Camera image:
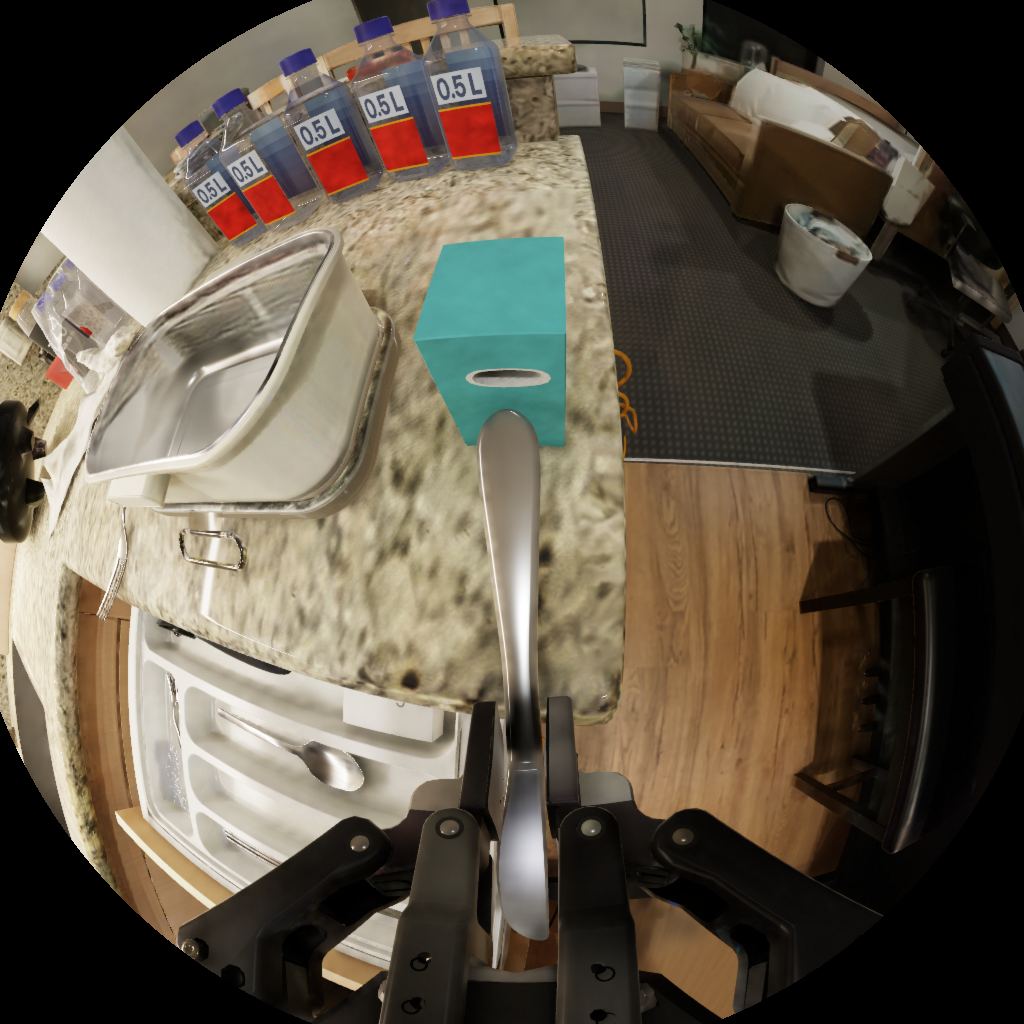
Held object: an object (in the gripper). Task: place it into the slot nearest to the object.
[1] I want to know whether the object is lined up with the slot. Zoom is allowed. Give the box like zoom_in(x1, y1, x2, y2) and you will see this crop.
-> zoom_in(310, 280, 700, 670)
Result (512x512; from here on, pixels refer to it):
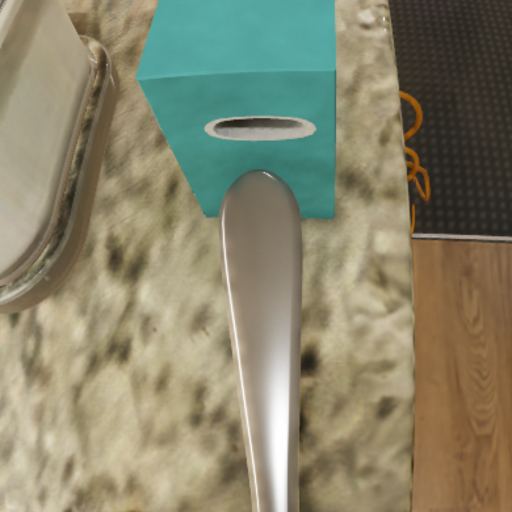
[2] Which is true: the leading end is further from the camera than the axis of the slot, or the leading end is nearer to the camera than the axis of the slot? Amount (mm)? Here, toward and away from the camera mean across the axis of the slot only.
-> Further, 8.7 mm
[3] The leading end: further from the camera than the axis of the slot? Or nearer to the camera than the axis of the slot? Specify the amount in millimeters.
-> Further, 8.7 mm
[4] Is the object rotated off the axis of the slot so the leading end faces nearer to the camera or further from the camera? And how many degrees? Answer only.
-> Nearer, 9 degrees
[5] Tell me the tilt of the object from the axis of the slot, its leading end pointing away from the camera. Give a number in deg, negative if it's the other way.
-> -9
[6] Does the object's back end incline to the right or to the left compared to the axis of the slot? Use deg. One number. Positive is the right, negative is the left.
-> 7
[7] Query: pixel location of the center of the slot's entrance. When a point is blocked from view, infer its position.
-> (259,128)
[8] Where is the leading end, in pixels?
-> (256,169)
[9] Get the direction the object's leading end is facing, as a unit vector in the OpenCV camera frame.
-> [-0.05, -0.99, 0.12]
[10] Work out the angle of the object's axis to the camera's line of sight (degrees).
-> 68 degrees
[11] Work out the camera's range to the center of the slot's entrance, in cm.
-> 11.5 cm
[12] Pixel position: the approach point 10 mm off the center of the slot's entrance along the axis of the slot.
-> (256,165)
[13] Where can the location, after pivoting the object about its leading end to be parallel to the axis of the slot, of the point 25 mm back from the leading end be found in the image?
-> (248,267)
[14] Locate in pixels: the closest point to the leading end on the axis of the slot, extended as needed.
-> (257,149)
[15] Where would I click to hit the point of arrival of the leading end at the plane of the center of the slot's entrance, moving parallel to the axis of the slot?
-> (258,149)
